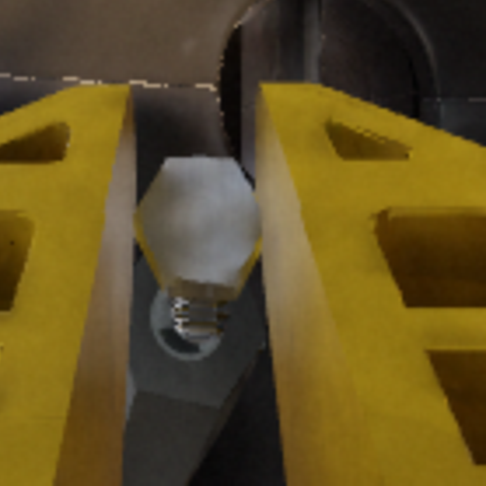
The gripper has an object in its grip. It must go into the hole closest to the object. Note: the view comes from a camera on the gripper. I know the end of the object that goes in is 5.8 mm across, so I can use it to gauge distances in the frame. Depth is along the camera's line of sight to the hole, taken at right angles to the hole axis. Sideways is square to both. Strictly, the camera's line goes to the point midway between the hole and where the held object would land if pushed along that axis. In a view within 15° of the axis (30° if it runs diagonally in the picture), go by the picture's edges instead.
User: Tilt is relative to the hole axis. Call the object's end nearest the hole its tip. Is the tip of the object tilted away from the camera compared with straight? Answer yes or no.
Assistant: yes
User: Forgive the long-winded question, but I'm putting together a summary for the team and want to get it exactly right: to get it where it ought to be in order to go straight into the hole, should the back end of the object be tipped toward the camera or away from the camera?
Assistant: Away
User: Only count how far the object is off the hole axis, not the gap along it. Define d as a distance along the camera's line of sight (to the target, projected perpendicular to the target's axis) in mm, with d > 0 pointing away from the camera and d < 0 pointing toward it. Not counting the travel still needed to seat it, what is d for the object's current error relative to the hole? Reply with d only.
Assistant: -1.7
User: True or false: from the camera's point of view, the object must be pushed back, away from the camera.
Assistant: True
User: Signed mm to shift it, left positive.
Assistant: 0.9 mm
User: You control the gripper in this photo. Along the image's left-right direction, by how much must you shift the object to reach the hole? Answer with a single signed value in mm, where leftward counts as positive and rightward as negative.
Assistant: +0.9 mm
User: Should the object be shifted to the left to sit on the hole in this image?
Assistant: Yes
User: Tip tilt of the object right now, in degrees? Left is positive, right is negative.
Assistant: -6°
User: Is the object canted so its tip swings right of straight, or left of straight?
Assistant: Right
